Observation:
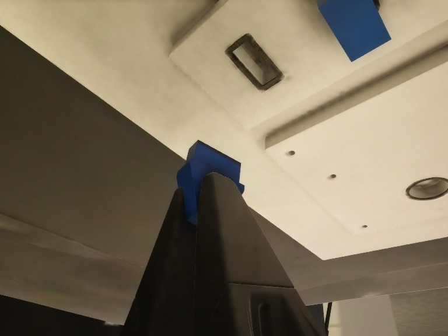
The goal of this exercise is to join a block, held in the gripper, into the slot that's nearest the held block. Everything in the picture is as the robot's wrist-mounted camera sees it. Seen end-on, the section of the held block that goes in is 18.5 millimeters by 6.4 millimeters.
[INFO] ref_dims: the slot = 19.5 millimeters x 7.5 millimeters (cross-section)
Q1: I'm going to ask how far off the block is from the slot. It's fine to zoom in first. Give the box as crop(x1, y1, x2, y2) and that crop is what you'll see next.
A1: crop(150, 0, 350, 200)
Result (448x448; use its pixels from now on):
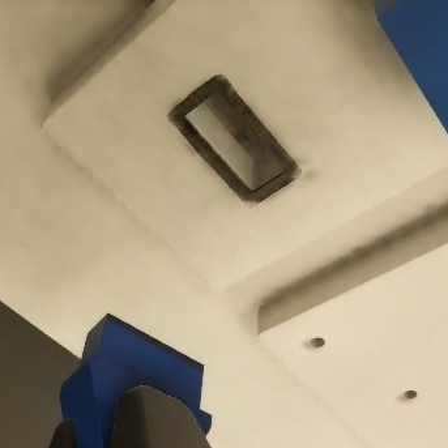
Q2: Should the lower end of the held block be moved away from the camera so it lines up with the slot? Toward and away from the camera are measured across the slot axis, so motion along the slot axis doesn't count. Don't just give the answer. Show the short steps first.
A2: Leading end at (146, 349), slot at (235, 145)
Gap along the axis ≈ 35.1 mm
Pushed straight in, it lands at (170, 213)
Its miss has a component of 75.1 px away from the camera
Scale that way ≈ 4.69 px/mm
Offset = 75.1 / 4.69 = 16.0 mm
Answer: no
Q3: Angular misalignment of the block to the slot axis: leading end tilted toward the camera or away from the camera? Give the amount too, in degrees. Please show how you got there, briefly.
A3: If it were straight, the block would be seen about 49° from end-on
It's seen about 51° from end-on
Its rear end leans 51 - 49 = 2° away from the camera, so its leading end points toward the camera
Answer: toward, 2°
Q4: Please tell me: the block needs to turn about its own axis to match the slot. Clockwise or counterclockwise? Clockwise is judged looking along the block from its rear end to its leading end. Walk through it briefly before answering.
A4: Across its leading end, its midline runs from (97, 323) to (192, 374)
Matched to the slot, that would run from (105, 317) to (184, 379)
So it's rolled about 12° counterclockwise
Answer: clockwise
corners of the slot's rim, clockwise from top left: (182, 117), (217, 90), (286, 172), (251, 194)
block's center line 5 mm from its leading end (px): (142, 374)
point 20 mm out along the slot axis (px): (229, 217)
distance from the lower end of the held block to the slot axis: 19.0 mm
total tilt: 1°
